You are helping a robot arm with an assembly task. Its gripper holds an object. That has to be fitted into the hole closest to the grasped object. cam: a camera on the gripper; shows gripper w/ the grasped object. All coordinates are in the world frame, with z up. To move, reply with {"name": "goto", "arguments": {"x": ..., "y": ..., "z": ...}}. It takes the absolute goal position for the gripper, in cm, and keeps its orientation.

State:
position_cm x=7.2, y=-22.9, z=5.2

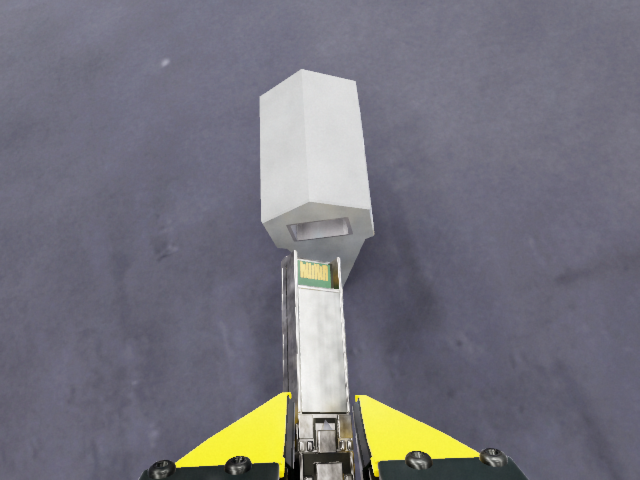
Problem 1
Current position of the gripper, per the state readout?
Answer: x=7.2, y=-22.9, z=5.2
